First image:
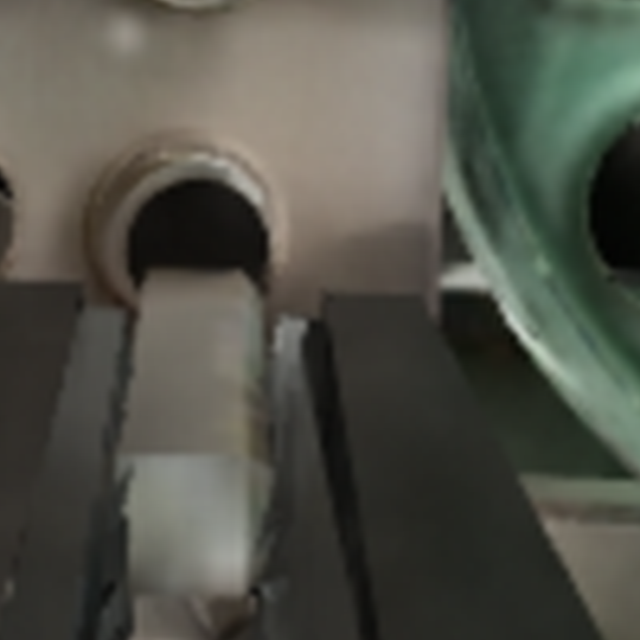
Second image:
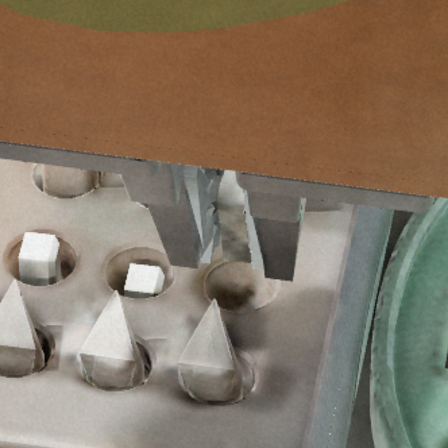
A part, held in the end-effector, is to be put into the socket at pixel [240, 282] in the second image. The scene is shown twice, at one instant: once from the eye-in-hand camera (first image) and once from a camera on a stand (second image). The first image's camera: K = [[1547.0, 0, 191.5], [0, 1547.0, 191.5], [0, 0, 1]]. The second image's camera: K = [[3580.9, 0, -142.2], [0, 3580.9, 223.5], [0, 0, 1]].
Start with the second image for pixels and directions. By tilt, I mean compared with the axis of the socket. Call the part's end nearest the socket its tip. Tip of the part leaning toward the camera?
No
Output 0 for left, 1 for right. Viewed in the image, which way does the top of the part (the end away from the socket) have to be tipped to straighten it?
1
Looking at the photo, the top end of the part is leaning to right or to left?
left
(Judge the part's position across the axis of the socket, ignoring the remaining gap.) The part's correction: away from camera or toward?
Away from the camera.
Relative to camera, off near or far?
Near
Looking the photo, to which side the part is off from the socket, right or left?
Right
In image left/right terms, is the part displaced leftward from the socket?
No
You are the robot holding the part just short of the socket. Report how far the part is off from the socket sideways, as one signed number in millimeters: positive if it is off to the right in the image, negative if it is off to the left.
+1 mm
